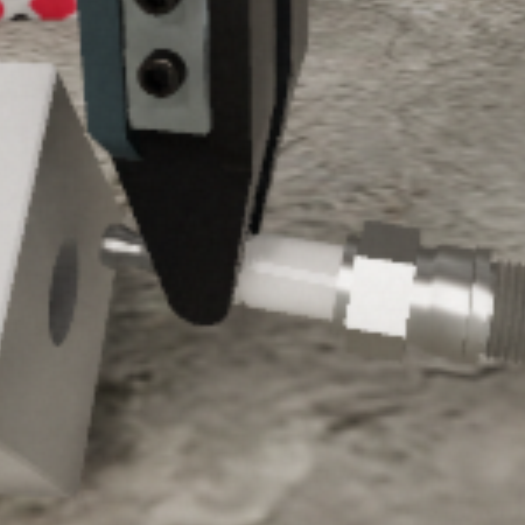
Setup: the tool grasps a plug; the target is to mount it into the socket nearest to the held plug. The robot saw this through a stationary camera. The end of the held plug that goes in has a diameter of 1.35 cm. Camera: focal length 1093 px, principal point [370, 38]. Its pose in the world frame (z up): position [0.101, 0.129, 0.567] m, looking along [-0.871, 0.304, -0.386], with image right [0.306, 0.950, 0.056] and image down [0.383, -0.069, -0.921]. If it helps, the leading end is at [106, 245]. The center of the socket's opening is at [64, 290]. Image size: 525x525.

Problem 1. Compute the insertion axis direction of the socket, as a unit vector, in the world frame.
[-0.32, -0.95, 0.00]
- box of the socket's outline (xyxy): [48, 235, 78, 346]
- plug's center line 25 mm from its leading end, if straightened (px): [281, 254]

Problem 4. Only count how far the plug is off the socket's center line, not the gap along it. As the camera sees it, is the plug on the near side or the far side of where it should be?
the far side

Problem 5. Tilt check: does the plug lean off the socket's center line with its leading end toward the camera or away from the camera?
away

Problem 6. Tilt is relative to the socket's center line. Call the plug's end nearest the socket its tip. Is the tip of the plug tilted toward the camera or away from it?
away
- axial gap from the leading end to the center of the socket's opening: 4.4 mm

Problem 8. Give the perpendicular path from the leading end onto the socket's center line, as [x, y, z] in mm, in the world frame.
[6.2, -2.1, -3.3]
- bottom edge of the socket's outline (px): [58, 346]
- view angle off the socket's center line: 76°
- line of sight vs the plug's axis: 73°

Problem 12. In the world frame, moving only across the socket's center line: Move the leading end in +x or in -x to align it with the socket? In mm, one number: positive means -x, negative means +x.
-6.2
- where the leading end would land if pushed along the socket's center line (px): [75, 243]
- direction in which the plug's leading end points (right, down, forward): [-0.99, -0.14, 0.09]
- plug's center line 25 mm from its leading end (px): [278, 273]
